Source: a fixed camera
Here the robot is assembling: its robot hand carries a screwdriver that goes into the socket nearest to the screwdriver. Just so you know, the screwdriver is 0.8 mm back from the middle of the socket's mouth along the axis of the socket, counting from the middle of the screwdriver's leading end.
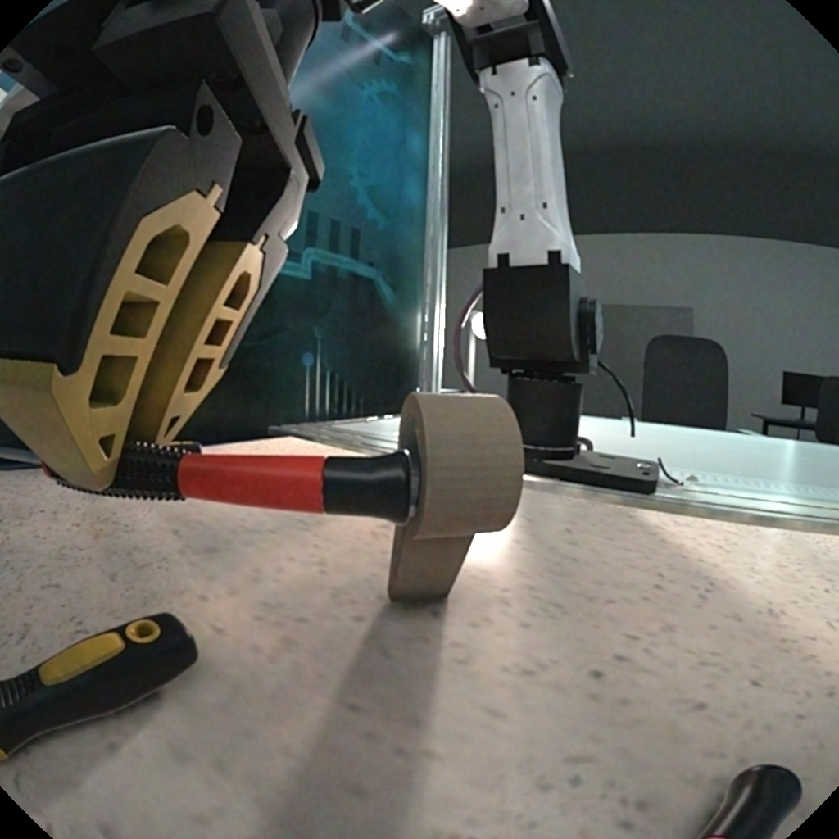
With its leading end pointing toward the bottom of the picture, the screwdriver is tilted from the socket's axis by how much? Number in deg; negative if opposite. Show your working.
Leading end at (410, 487)
50 mm back along its center line: (182, 475)
If it were straight, that would be at (171, 483)
The difference has a component of 8.7 px toward the top of the picture
At about 4.72 px/mm, that's 8.7 / 4.72 = 1.8 mm
Its back end leans asin(1.8 / 50) = 2° that way, so its leading end points toward the bottom of the picture
Answer: 2
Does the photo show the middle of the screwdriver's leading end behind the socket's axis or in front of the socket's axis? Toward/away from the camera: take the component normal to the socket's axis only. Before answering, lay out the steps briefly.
Leading end at (410, 487), socket at (409, 465)
Gap along the axis ≈ 0.8 mm
Pushed straight in, it lands at (414, 487)
Its miss has a component of 4.3 px toward the viewer
Scale that way ≈ 0.98 px/mm
Offset = 4.3 / 0.98 = 4.4 mm
Answer: in front
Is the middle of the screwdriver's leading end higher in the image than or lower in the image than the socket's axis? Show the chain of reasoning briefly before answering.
Leading end at (410, 487), socket at (409, 465)
Gap along the axis ≈ 0.8 mm
Pushed straight in, it lands at (414, 487)
Its miss has a component of 22.1 px toward the bottom of the picture
Scale that way ≈ 4.74 px/mm
Offset = 22.1 / 4.74 = 4.7 mm
Answer: lower
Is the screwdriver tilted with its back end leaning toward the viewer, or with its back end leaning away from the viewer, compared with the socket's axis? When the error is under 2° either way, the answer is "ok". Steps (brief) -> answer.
If it were straight, the screwdriver would be seen about 78° from end-on
It's seen about 85° from end-on
Its back end leans 85 - 78 = 7° away from the viewer, so its leading end points toward the viewer
Answer: away
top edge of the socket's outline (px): (408, 421)
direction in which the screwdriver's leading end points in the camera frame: [0.99, 0.04, 0.11]
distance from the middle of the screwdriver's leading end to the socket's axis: 6.4 mm
